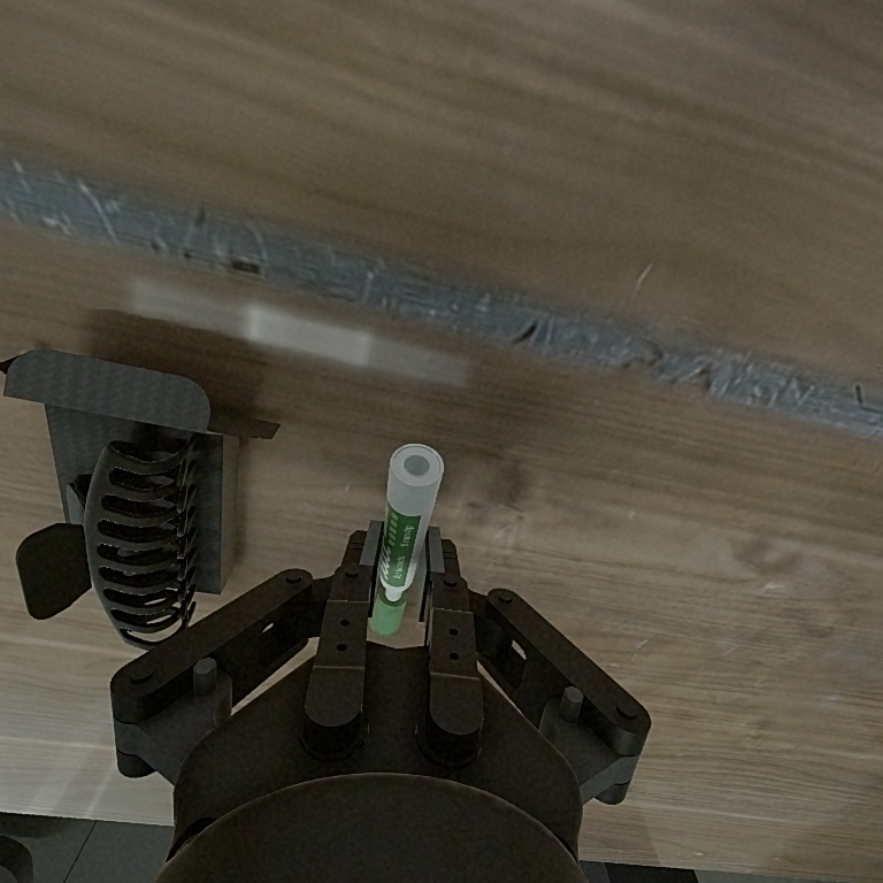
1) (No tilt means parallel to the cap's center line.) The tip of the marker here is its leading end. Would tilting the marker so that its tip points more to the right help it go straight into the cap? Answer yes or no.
no

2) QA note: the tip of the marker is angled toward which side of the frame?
Right

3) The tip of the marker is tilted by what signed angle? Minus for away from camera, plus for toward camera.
-21.2°

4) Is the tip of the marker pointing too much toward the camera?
No

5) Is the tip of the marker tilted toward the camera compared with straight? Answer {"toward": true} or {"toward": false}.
{"toward": false}

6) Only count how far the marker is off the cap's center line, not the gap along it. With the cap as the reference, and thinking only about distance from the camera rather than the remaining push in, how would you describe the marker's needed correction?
Further from the camera

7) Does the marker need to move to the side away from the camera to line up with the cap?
Yes

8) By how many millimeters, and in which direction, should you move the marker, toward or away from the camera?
5 mm away from the camera
